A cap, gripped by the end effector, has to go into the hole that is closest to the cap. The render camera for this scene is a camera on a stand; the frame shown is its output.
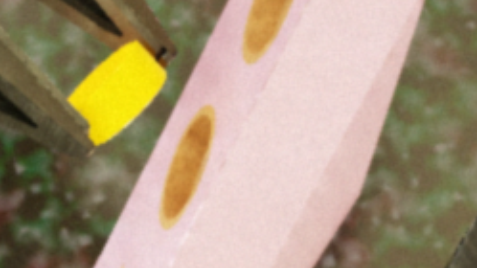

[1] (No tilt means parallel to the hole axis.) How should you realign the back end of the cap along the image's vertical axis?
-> Tilt it down

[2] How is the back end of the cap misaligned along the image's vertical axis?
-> Tilted up

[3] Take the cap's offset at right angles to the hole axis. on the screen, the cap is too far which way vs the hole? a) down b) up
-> b

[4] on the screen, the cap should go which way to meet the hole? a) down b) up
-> a

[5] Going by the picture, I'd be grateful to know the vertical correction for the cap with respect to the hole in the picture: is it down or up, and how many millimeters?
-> Down, 8.9 mm
